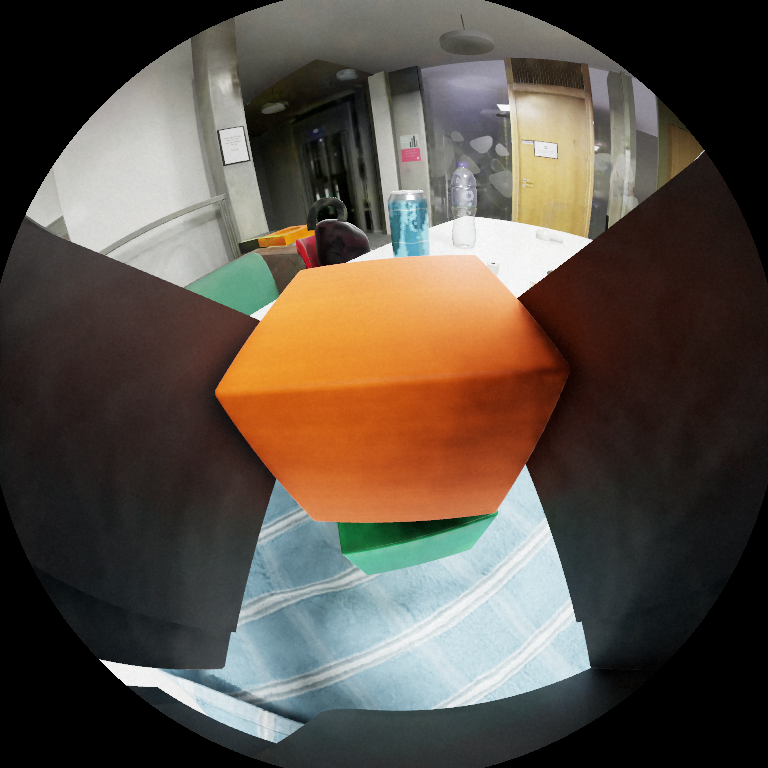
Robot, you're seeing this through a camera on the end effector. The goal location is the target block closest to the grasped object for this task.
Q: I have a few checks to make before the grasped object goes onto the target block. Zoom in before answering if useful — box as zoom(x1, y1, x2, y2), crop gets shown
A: zoom(230, 240, 600, 610)
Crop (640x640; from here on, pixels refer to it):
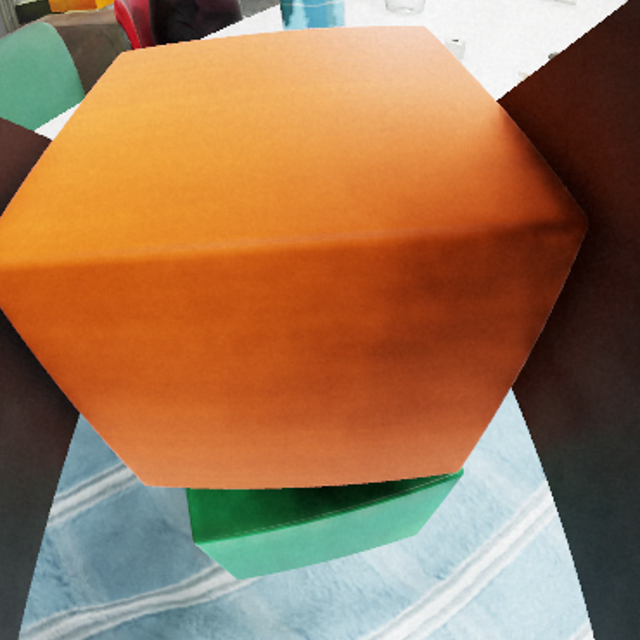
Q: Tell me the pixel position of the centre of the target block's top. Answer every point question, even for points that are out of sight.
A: (300, 396)
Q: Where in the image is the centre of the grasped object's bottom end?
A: (297, 356)
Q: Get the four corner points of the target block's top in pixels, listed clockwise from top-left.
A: (167, 327), (377, 280), (468, 472), (190, 545)
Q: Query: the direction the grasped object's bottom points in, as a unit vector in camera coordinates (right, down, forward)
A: [0.10, 0.73, 0.67]
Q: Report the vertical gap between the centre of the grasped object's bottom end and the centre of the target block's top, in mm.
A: 11 mm
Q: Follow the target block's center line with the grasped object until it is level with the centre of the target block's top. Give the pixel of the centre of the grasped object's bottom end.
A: (300, 388)
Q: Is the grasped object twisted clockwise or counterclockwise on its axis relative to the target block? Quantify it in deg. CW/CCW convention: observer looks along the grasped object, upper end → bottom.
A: clockwise, 12°
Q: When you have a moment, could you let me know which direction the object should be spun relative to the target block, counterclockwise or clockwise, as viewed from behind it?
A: Counterclockwise
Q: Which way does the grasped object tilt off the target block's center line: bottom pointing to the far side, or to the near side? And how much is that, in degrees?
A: 0°
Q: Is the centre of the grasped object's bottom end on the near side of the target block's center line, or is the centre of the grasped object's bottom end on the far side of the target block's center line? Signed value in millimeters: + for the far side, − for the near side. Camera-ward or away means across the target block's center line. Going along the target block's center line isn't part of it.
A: +2
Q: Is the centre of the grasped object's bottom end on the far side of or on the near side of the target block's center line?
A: far side
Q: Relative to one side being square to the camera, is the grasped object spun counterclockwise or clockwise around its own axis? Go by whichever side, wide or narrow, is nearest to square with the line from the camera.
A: clockwise
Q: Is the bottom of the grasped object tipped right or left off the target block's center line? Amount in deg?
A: 0°
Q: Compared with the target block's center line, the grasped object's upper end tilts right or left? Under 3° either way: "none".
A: none
